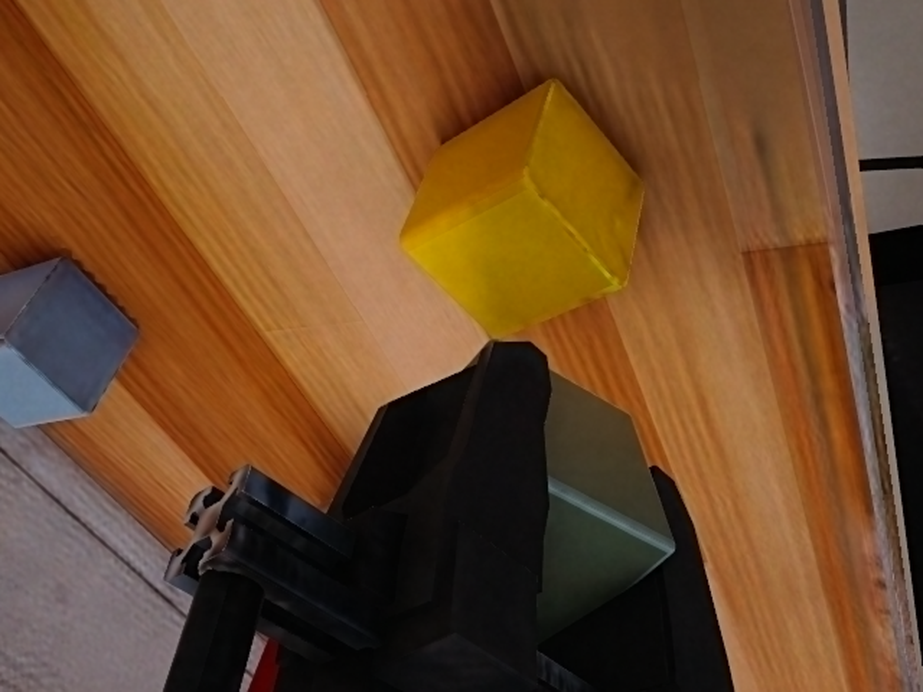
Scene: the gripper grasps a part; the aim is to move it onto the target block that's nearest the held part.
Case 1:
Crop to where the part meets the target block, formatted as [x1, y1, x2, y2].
[200, 70, 760, 630]
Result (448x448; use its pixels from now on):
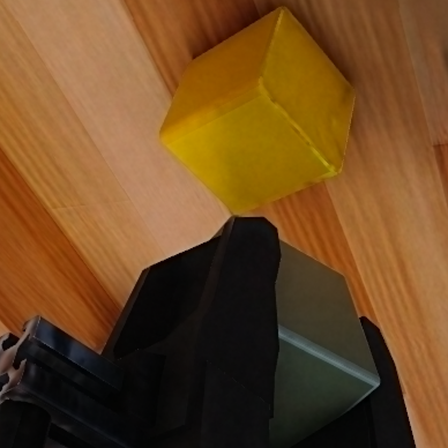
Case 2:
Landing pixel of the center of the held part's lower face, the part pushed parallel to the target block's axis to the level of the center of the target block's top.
(269, 203)
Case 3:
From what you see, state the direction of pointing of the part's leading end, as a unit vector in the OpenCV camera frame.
[-0.07, -0.57, 0.82]
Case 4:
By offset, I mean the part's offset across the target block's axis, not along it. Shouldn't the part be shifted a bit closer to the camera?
Yes
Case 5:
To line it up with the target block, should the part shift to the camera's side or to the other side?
the camera's side
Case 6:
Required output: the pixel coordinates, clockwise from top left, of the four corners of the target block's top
(155, 140), (259, 84), (341, 176), (236, 219)
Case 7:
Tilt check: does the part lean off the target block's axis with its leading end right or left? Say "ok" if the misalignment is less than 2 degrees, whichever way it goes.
left
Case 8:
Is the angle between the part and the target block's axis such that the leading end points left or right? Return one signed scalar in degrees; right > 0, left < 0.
-15
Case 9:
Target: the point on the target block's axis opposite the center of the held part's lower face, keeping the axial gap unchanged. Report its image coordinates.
(220, 245)
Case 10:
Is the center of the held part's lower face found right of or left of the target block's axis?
right
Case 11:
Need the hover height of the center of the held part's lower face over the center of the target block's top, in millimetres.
25
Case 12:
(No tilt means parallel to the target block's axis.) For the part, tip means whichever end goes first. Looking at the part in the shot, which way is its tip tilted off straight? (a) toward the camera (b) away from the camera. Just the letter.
b
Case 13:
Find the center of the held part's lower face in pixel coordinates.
(246, 290)
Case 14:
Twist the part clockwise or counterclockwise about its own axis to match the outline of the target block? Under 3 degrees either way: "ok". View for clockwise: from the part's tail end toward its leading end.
clockwise
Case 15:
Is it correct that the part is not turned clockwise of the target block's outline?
Yes
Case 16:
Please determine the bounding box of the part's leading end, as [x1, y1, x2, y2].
[146, 208, 346, 360]
